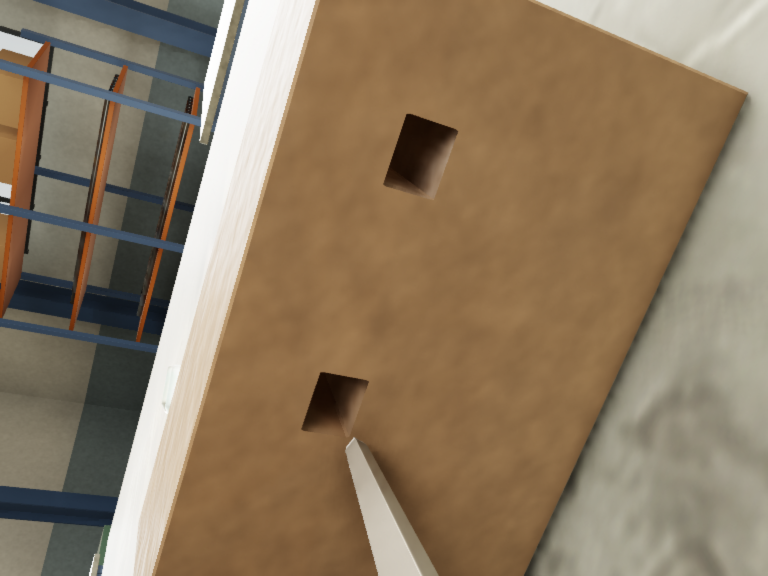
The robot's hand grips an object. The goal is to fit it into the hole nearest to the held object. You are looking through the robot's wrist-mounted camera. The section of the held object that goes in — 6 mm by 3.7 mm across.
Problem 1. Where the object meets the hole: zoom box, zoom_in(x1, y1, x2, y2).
zoom_in(210, 316, 470, 576)
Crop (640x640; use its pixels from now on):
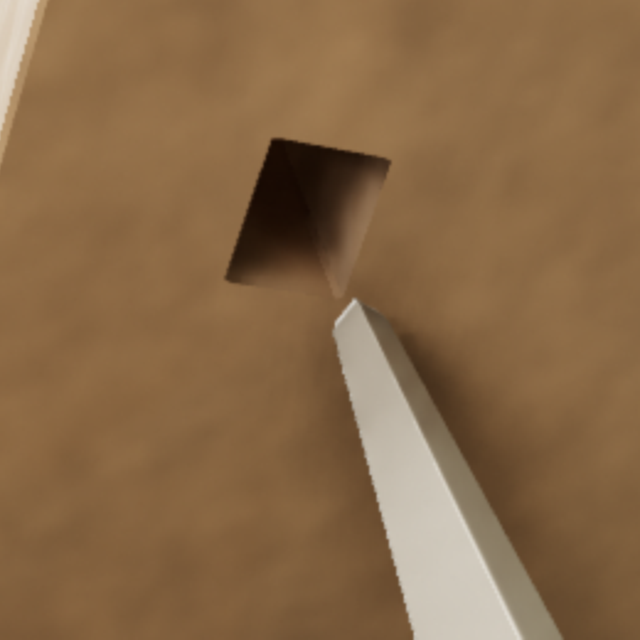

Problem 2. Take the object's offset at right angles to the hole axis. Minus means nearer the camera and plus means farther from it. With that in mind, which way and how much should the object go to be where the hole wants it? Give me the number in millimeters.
-7.7 mm

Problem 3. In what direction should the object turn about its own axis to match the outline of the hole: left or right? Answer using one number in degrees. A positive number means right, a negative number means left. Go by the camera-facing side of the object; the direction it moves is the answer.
-21

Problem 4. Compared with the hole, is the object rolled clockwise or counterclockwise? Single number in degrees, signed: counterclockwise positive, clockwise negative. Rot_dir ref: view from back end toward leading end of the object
-21

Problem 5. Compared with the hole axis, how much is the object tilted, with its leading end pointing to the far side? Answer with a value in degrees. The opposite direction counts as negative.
1

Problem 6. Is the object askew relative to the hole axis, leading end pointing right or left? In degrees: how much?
0°

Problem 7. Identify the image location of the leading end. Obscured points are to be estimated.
(357, 317)

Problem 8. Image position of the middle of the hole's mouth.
(307, 220)

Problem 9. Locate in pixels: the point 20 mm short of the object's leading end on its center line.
(440, 525)

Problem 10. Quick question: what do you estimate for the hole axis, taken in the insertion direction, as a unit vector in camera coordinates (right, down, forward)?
[-0.26, -0.35, 0.90]

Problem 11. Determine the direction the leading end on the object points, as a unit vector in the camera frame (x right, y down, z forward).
[-0.26, -0.34, 0.90]

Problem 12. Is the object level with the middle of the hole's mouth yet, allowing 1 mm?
yes

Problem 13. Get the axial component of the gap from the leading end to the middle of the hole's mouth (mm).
0.6 mm

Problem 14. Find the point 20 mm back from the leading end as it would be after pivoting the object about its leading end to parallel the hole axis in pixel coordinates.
(440, 529)

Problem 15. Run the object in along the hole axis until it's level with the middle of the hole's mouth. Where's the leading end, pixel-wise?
(354, 311)
